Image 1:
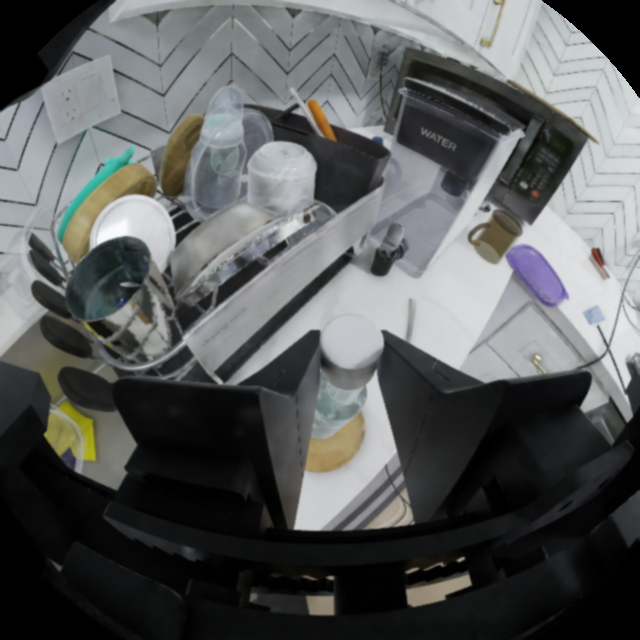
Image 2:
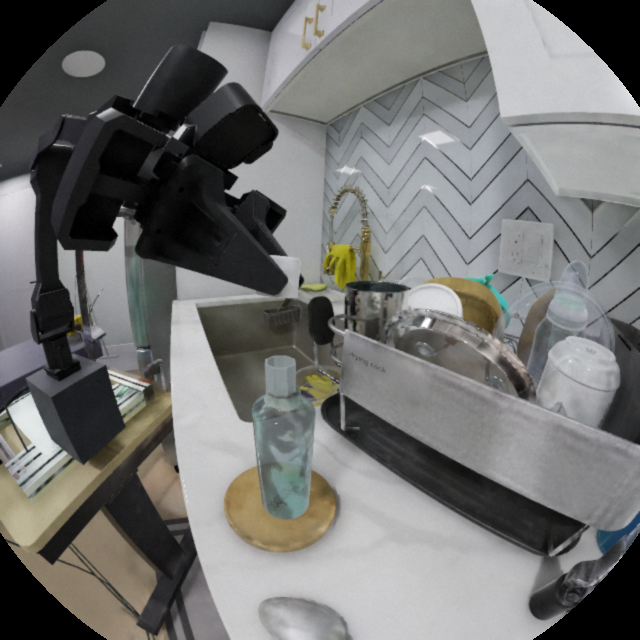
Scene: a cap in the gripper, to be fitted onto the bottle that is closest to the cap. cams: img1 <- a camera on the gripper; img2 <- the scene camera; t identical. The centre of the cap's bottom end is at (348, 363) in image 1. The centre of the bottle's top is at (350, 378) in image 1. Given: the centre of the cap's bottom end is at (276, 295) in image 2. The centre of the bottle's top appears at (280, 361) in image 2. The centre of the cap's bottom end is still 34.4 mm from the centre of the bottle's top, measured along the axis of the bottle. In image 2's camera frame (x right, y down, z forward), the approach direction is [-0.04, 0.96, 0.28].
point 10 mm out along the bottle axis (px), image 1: (355, 371)
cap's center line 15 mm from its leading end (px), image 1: (350, 347)
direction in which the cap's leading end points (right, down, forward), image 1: [0.03, 0.54, 0.84]
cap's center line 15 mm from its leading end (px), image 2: (279, 268)
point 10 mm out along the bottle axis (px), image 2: (280, 344)
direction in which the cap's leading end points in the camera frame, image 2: [-0.11, 0.98, 0.14]
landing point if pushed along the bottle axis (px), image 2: (276, 354)
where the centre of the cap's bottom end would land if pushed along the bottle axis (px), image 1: (334, 387)
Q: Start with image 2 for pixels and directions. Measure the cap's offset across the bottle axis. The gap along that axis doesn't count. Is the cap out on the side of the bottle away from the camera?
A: Yes
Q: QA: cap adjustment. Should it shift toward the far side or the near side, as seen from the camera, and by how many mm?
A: Near side, 10.7 mm
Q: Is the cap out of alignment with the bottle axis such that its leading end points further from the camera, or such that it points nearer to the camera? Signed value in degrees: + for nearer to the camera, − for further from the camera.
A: 7
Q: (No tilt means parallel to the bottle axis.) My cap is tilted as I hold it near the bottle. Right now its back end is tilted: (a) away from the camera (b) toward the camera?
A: a
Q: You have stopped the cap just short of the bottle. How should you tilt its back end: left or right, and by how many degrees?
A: Left, 5°
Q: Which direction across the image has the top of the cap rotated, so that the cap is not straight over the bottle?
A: Right
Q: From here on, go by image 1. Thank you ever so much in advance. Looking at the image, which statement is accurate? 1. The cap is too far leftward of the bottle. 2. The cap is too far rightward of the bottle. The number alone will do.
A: 1
